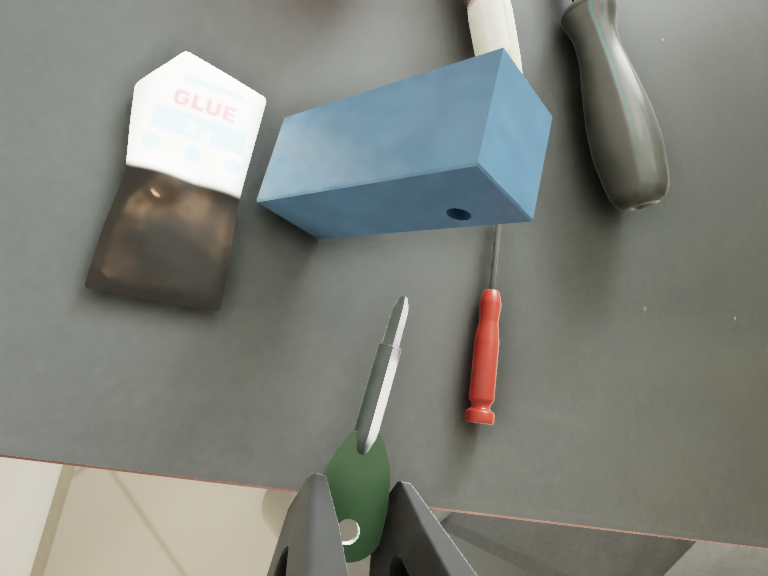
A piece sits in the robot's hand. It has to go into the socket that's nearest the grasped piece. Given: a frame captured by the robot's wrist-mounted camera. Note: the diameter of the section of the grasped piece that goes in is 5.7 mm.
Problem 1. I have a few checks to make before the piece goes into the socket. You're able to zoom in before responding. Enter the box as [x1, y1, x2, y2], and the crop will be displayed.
[240, 110, 550, 420]
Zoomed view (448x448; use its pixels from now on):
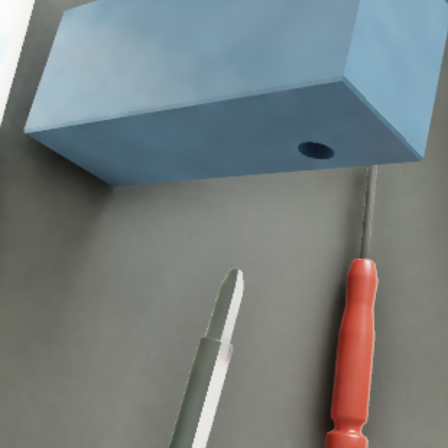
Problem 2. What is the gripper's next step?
Tilt the piece's rear end 4° toward the viewer, pivoting on its leading end. Move the piece 8 mm to the right and 2 mm toward the viewer. Then push it straight in.
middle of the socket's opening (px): (315,150)
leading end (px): (237,269)
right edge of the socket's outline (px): (334,155)
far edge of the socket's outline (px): (313,158)
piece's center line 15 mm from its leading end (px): (212,355)
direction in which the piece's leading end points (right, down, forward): [0.28, -0.94, 0.20]
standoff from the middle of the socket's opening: 24 mm
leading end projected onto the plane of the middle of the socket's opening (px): (268,143)
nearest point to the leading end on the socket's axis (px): (286,278)
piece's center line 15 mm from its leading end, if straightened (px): (215,355)
